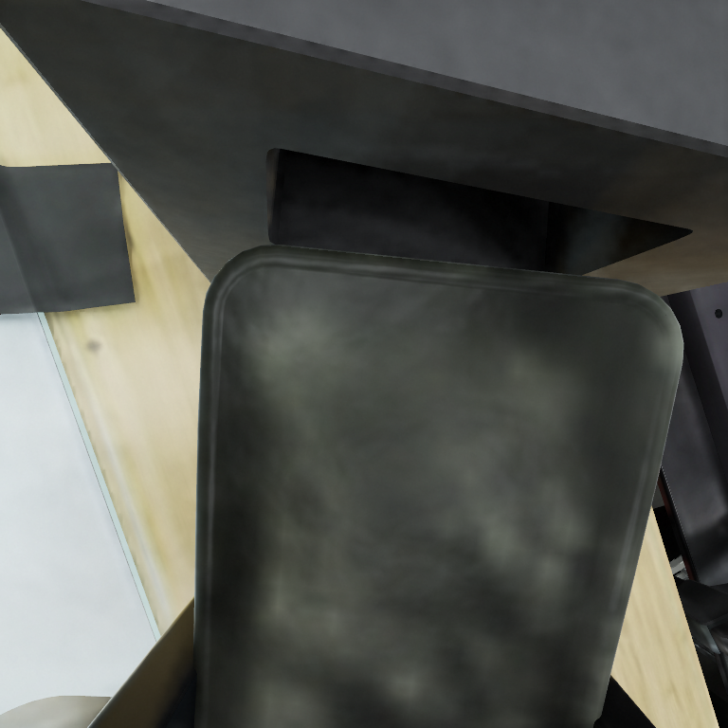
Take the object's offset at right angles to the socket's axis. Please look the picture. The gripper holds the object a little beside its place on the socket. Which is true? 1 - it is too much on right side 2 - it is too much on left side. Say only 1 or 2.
2
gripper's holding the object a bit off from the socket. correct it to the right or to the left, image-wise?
to the right
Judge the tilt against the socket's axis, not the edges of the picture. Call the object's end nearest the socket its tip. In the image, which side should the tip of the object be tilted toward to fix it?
Left
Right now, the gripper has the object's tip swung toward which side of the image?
Right
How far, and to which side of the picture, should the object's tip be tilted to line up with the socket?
2° to the left
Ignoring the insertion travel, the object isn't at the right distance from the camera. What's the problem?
It's too close to the camera.
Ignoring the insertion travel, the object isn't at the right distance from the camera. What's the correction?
Move it farther from the camera.
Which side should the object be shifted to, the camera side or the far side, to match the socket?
The far side, 5.9 mm.
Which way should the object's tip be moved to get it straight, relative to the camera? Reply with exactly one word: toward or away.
away
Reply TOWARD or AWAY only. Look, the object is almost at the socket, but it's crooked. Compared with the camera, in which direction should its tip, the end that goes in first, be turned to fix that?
AWAY
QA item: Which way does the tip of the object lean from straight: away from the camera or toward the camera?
The tip leans 9° toward the camera.
